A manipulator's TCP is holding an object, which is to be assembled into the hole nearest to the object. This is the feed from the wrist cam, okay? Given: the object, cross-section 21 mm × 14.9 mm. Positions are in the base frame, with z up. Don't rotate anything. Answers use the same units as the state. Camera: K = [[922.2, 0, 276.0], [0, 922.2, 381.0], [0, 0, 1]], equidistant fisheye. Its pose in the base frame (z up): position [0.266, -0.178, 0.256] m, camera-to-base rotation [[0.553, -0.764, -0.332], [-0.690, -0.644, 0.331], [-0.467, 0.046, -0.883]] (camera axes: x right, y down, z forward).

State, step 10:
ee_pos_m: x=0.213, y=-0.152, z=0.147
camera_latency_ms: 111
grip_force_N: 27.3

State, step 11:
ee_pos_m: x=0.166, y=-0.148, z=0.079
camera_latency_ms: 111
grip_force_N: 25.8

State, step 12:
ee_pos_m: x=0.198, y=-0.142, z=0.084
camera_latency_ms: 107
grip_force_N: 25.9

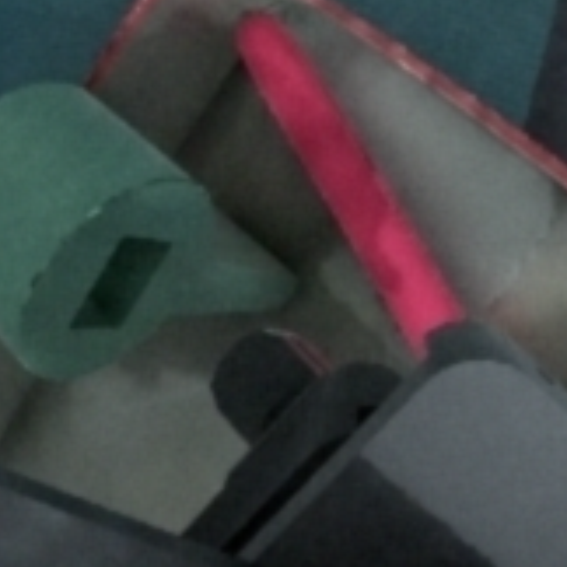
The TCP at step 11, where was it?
x=0.166, y=-0.148, z=0.079
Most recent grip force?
25.9 N
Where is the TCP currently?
x=0.198, y=-0.142, z=0.084
